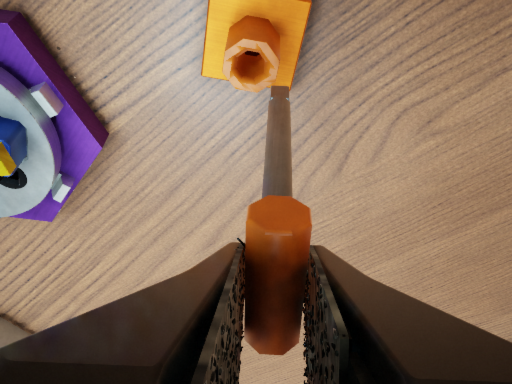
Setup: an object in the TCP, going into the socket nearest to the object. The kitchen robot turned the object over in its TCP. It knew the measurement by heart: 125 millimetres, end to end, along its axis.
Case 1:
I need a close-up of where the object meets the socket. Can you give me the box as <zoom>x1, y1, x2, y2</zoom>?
<zoom>200, 10, 370, 180</zoom>
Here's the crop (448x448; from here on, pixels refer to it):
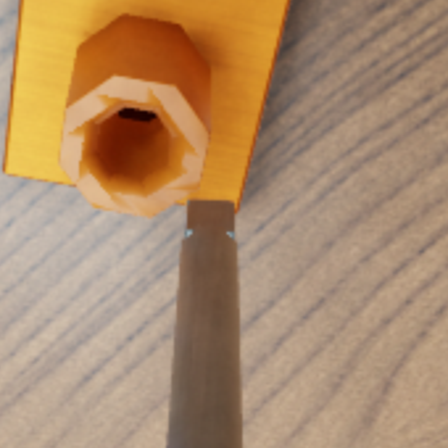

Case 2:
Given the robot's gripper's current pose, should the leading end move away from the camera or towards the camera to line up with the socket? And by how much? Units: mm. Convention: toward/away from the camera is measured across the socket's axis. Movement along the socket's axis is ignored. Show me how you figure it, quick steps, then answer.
Leading end at (209, 216), socket at (133, 149)
Gap along the axis ≈ 15.8 mm
Pushed straight in, it lands at (209, 172)
Its miss has a component of 18.6 px away from the camera
Scale that way ≈ 5.16 px/mm
Offset = 18.6 / 5.16 = 3.6 mm
So: towards, 3.6 mm

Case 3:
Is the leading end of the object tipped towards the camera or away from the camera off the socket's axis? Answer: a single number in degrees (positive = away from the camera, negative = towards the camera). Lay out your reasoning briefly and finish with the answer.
If it were straight, the object would be seen about 29° from end-on
It's seen about 22° from end-on
Its rear end leans 29 - 22 = 7° towards the camera, so its leading end points away from the camera
So: 7

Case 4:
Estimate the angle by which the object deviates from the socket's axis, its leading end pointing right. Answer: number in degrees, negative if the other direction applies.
1
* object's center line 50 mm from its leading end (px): (206, 354)
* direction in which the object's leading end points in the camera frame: [0.05, -0.56, 0.83]
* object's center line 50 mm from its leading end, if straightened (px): (209, 395)
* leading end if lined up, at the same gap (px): (128, 192)
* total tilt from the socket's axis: 8 deg
